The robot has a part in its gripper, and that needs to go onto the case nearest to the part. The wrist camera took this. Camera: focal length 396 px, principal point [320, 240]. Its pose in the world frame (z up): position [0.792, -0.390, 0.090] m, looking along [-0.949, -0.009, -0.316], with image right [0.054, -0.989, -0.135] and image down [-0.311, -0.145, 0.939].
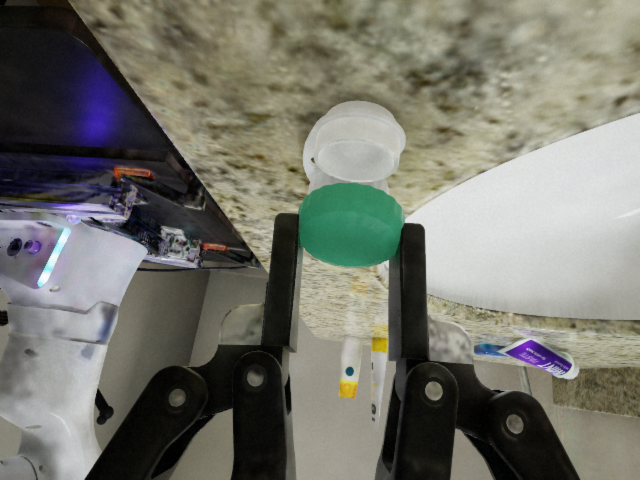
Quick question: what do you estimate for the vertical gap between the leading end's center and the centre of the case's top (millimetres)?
19.1 mm

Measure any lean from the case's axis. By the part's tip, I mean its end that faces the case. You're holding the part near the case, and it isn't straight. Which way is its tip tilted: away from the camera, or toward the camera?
away

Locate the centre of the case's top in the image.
[355, 162]

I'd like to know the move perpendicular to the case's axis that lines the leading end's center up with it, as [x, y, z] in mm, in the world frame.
[-0.2, 0.6, 0.0]

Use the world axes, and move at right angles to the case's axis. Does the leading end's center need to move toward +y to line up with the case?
yes

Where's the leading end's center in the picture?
[350, 218]

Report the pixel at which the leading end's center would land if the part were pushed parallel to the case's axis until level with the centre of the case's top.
[357, 162]

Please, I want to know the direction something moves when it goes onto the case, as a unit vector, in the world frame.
[0.00, 0.00, -1.00]
